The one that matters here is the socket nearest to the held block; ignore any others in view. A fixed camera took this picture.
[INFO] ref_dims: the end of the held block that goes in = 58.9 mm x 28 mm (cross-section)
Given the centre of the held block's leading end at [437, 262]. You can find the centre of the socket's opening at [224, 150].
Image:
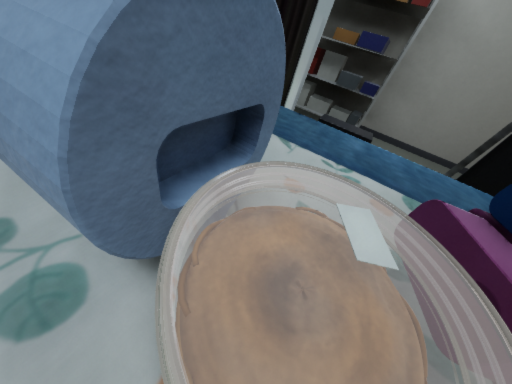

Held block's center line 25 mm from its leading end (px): [505, 292]
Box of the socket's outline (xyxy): [156, 104, 264, 209]
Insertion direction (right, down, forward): [-0.83, -0.49, 0.25]
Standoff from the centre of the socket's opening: 91.8 mm
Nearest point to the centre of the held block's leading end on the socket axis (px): [462, 282]
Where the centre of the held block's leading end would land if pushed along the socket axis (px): [237, 153]
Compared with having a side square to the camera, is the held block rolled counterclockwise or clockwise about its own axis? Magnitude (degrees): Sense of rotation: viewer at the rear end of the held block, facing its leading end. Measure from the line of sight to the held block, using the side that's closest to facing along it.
Counterclockwise, 35.2°
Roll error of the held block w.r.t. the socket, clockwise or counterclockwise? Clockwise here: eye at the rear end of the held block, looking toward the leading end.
Clockwise
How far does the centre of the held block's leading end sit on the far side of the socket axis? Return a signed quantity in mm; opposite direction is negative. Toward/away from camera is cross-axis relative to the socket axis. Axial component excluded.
+12.9
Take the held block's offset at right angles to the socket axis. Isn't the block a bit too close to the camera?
No
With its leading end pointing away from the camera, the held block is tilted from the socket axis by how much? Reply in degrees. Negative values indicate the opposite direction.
-11.1
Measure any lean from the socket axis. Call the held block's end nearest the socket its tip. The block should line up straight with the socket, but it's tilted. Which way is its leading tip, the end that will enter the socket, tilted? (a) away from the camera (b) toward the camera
b
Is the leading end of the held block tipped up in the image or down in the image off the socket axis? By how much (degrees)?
Down, 5.2°
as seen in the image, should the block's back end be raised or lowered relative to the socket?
it should be lowered.
